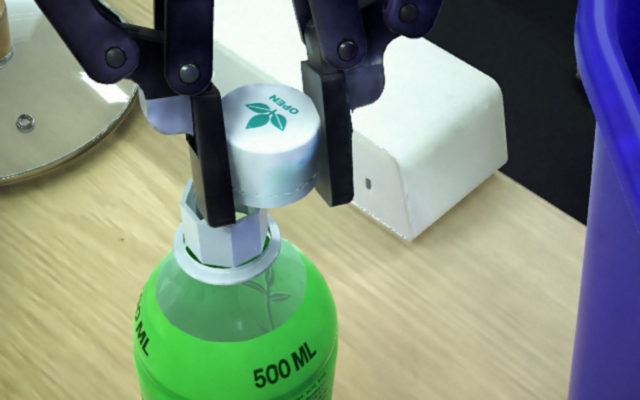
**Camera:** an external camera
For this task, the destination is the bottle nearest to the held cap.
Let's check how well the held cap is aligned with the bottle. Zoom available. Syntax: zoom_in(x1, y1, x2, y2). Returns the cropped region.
zoom_in(160, 50, 480, 370)
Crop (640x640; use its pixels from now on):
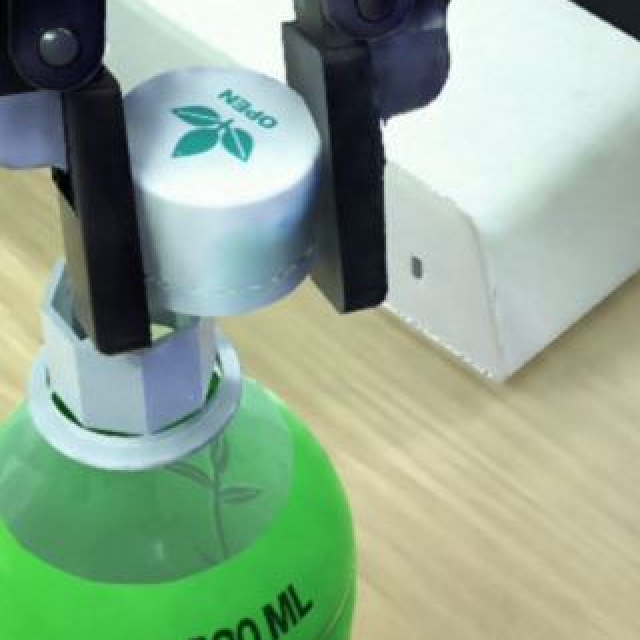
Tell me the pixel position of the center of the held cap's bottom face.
[213, 243]
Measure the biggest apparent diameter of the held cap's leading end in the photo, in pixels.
209 px
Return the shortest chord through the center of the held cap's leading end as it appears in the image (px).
143 px
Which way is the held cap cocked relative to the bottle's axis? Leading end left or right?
Left
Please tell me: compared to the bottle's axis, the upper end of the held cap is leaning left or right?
Right
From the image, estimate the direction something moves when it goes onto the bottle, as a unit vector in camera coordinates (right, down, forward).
[0.01, 0.69, 0.73]
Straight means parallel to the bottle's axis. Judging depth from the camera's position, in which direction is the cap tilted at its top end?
Away from the camera's position
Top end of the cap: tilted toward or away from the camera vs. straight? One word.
away
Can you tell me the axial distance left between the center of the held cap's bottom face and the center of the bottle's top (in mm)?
6.7 mm
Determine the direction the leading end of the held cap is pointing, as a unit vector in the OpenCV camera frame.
[-0.04, 0.72, 0.70]
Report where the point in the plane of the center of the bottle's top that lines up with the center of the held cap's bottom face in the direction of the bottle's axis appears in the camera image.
[215, 277]
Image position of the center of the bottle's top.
[126, 292]
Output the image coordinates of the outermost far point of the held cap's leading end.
[205, 174]
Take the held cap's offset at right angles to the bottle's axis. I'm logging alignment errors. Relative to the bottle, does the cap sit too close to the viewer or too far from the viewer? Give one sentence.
It sits too far from the viewer.
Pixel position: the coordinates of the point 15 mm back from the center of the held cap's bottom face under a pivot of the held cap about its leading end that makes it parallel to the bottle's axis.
[208, 166]
